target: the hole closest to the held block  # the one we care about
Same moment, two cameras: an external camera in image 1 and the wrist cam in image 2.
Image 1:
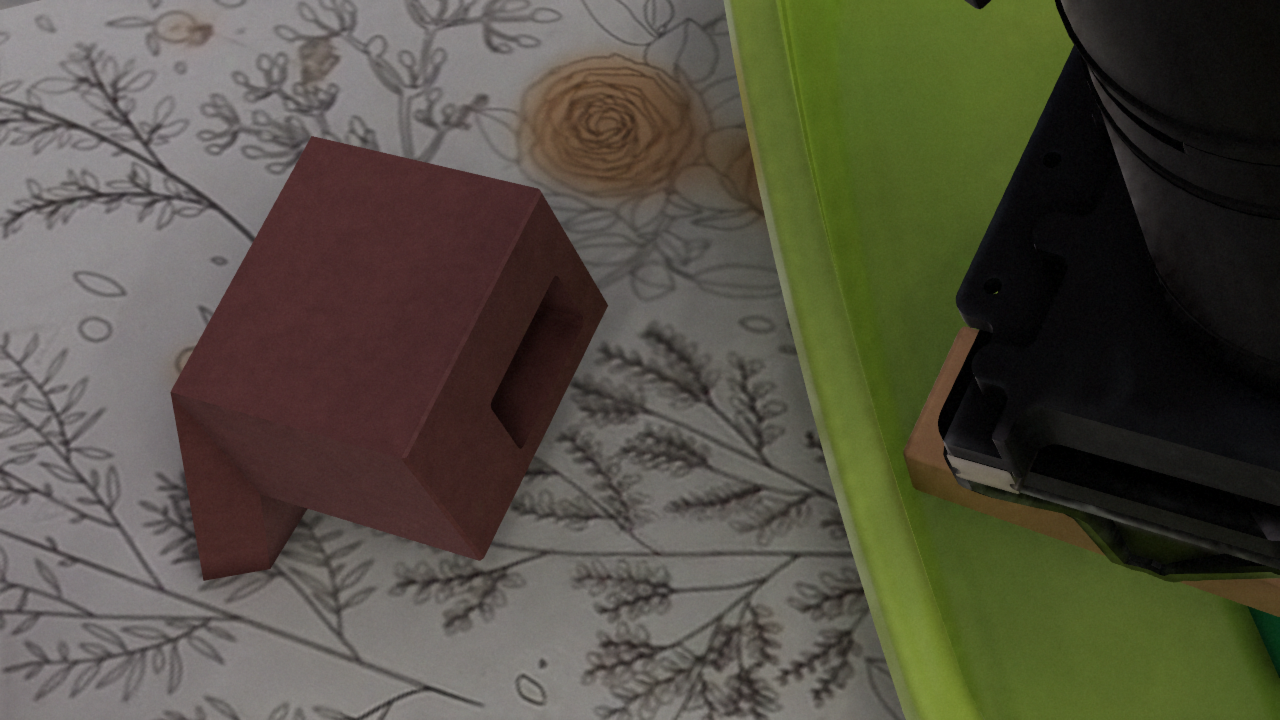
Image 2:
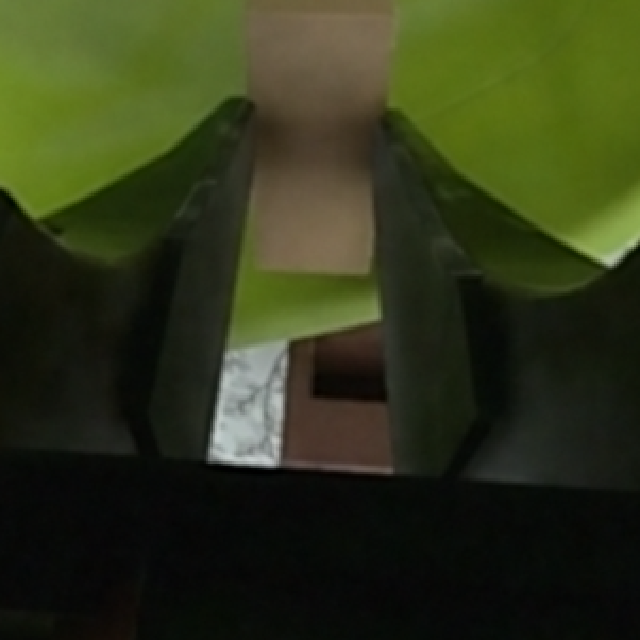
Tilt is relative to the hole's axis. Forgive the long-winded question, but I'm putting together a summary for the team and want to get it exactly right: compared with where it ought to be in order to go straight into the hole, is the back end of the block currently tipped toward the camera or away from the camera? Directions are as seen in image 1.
Away

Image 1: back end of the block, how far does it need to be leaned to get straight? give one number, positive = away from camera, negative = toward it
-5°
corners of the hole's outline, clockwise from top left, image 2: x=310, y=338, x=403, y=344, x=404, y=404, x=307, y=397
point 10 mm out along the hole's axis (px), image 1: x=587, y=375

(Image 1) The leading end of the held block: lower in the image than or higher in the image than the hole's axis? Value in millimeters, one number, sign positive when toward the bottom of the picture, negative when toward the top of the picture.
-9.7

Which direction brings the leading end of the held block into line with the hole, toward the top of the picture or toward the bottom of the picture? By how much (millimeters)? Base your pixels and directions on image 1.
9.7 mm down
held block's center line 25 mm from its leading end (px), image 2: x=315, y=175
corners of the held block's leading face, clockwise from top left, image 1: x=961, y=321, x=970, y=361, x=910, y=489, x=899, y=453
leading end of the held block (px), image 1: x=935, y=406
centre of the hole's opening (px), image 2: x=356, y=370
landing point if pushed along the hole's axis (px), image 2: x=317, y=361
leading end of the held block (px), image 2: x=312, y=245
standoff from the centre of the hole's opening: 71.0 mm
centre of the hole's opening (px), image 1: x=538, y=362

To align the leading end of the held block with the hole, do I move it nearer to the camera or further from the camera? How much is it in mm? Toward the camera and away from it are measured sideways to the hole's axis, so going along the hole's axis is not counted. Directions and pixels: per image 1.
6.1 mm nearer

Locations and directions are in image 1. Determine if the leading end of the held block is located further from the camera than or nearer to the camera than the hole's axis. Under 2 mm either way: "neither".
further
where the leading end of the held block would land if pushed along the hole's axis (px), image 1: x=568, y=313
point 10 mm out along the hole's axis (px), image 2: x=357, y=357

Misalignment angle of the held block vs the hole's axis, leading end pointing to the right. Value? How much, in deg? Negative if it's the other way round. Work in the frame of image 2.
-2

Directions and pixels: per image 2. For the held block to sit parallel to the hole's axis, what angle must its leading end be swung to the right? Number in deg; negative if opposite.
2

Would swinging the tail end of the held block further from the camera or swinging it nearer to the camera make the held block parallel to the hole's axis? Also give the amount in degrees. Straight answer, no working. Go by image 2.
7° nearer

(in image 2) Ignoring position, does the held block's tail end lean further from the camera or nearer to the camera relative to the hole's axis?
further
